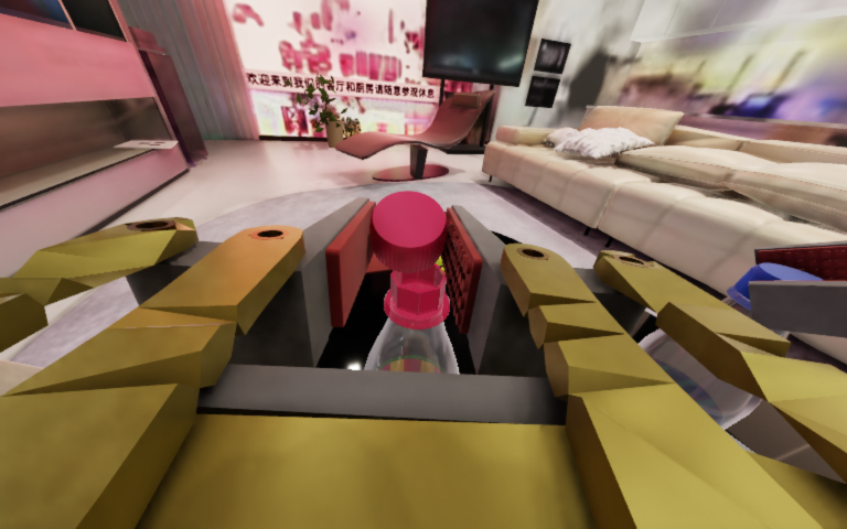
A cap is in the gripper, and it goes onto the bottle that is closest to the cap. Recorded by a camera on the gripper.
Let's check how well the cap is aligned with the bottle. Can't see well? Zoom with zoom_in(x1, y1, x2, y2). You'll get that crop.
zoom_in(350, 210, 480, 340)
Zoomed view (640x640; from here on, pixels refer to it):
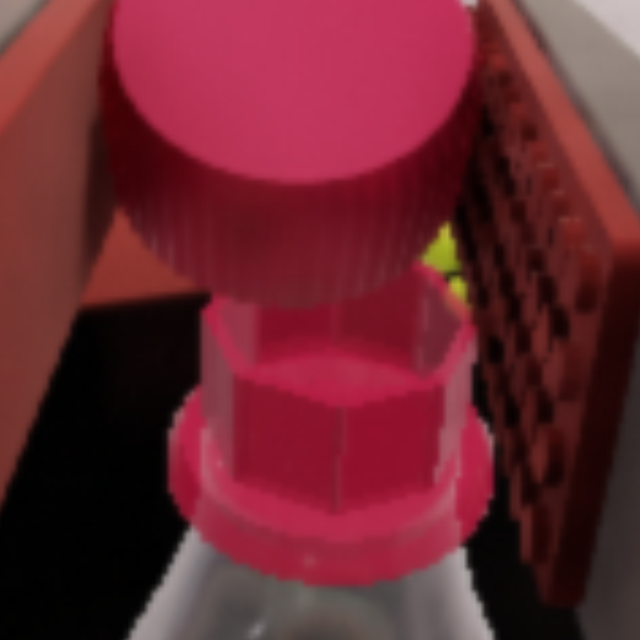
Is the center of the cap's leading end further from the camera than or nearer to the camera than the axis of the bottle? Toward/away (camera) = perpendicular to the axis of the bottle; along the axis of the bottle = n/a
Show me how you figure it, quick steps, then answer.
Leading end at (288,154), bottle at (341,316)
Gap along the axis ≈ 13.6 mm
Pushed straight on, it lands at (283,282)
Its miss has a component of 31.1 px further from the camera
Scale that way ≈ 6.39 px/mm
Offset = 31.1 / 6.39 = 4.9 mm
=> Further
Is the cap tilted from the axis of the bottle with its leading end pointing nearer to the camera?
No
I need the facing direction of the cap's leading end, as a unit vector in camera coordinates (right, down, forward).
[-0.08, 0.50, 0.86]
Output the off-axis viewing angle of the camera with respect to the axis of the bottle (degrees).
54
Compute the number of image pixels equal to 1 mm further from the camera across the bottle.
6.6
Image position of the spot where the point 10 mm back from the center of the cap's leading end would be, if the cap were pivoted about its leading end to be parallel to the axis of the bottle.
(292,47)
